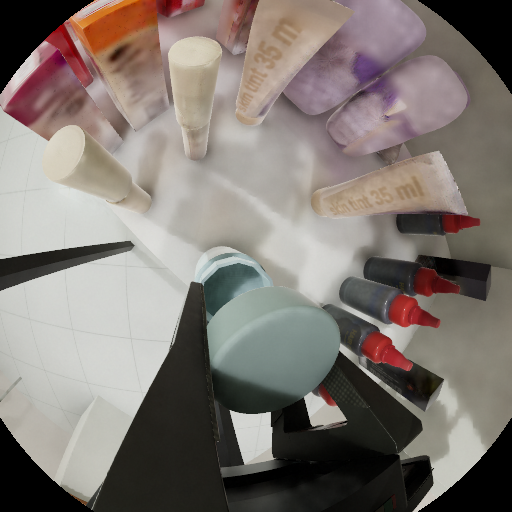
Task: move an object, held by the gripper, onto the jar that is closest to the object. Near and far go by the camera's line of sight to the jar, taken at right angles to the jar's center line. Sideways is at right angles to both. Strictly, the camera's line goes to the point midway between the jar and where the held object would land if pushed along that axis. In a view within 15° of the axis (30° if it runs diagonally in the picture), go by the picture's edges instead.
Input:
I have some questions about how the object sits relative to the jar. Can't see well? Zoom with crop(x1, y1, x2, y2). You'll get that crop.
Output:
crop(170, 220, 360, 410)
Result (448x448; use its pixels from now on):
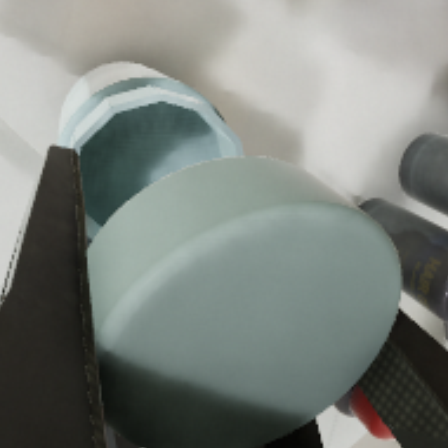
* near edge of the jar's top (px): (112, 106)
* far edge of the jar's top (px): (201, 259)
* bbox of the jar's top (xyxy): [63, 95, 247, 273]

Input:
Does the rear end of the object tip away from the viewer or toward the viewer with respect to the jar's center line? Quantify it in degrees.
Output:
away, 9°

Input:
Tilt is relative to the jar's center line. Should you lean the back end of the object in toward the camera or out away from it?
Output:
toward
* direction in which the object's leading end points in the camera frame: [-0.34, -0.24, 0.91]

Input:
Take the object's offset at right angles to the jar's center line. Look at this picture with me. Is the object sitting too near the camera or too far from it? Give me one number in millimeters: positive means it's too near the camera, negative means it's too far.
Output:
-7 mm
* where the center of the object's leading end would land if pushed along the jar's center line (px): (177, 219)
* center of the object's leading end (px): (218, 286)
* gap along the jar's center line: 27 mm
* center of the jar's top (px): (158, 188)
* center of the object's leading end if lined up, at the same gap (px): (194, 248)
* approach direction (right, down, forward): [-0.26, -0.10, 0.96]
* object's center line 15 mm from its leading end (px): (263, 354)
